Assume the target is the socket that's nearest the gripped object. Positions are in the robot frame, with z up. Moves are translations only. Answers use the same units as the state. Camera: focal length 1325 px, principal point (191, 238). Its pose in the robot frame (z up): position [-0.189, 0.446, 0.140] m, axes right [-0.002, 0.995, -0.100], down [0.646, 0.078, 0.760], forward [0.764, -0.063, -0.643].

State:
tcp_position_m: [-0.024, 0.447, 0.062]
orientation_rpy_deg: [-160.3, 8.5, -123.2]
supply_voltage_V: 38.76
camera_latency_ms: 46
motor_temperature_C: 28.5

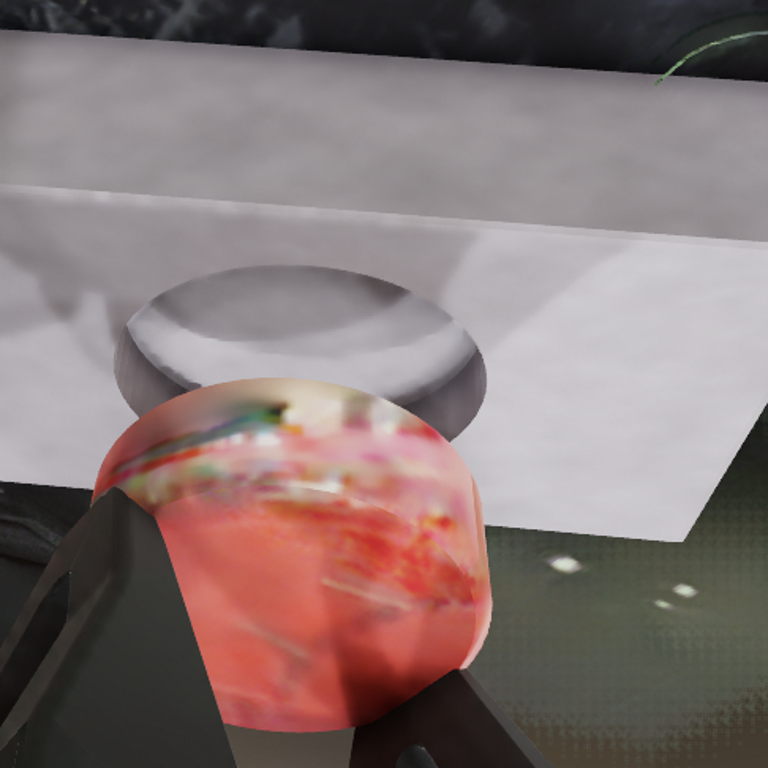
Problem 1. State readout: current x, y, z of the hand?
[-0.024, 0.447, 0.062]
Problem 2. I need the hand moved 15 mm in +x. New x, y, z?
[-0.009, 0.447, 0.062]
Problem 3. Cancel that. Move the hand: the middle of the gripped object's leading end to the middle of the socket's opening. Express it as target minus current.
[0.000, 0.001, -0.021]
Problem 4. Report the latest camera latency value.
46 ms
